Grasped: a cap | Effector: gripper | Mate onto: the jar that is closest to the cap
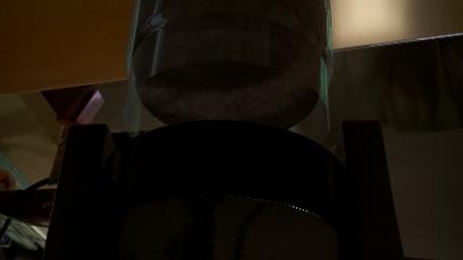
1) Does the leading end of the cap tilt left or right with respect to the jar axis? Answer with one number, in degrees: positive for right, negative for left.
-0.5
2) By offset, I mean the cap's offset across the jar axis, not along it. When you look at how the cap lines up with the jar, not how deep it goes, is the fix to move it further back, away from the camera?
No
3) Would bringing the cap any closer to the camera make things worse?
No
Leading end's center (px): (224, 187)
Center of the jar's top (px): (227, 91)
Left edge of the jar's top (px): (134, 87)
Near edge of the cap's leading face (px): (227, 118)
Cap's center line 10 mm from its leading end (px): (222, 238)
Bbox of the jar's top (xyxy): [135, 28, 320, 140]
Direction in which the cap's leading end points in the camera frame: [0.05, -0.81, 0.59]
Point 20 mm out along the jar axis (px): (223, 180)
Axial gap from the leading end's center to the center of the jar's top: 20.4 mm
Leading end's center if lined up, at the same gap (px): (223, 182)
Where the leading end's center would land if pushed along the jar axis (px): (228, 97)
